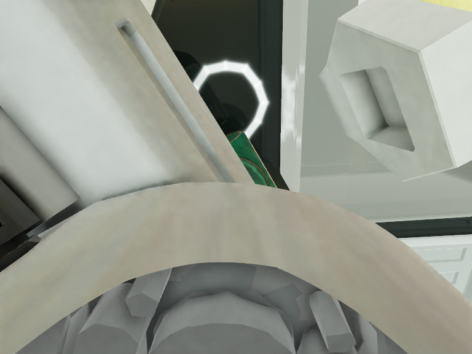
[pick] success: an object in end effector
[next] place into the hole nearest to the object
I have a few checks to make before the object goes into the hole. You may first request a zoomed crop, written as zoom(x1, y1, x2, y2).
zoom(160, 0, 450, 290)
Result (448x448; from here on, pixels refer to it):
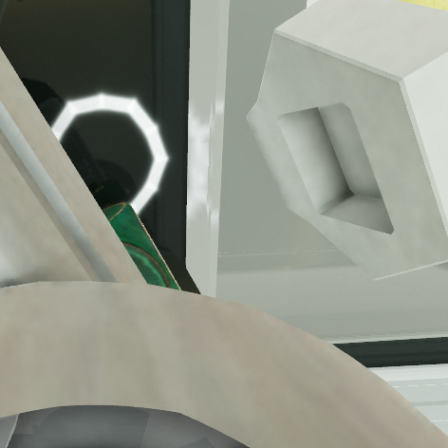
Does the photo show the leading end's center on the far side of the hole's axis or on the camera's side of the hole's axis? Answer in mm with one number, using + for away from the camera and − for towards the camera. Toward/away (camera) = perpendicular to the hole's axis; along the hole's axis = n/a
-6.0
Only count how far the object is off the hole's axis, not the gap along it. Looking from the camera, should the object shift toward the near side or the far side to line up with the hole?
Far side
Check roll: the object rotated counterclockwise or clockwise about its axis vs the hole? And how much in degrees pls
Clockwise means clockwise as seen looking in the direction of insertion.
counterclockwise, 1°
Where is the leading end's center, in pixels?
(158, 251)
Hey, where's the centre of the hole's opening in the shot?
(328, 169)
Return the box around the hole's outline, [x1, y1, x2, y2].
[275, 100, 396, 236]
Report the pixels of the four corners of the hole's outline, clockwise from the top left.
(275, 115), (347, 100), (396, 236), (316, 213)
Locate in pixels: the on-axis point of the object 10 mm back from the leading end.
(138, 263)
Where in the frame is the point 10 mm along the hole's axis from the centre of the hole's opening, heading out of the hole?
(306, 182)
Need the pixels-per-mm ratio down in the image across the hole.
2.4
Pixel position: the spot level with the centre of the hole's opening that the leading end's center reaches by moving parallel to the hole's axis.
(327, 152)
